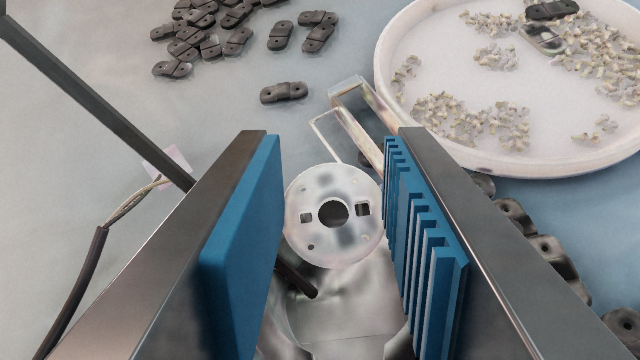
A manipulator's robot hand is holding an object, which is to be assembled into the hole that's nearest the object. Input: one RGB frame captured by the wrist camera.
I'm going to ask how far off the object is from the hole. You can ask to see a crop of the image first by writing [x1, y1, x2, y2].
[180, 10, 530, 360]
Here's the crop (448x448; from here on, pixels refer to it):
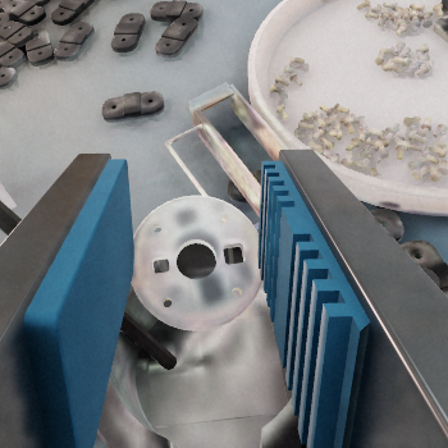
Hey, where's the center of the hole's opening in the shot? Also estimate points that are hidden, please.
[203, 335]
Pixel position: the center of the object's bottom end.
[196, 262]
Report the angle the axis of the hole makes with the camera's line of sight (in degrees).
20
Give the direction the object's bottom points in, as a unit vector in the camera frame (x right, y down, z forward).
[0.04, 0.30, 0.95]
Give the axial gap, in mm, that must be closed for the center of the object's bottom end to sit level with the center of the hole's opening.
6.2 mm
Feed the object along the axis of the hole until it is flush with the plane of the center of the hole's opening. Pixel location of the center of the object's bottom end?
[199, 276]
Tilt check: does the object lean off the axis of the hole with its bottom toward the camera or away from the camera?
away
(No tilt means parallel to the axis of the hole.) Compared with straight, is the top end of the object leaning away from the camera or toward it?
Toward
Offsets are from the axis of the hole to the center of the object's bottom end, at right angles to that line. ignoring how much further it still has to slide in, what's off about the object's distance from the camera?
it's too far
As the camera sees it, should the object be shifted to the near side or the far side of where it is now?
the near side
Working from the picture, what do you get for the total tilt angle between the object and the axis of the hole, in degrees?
17
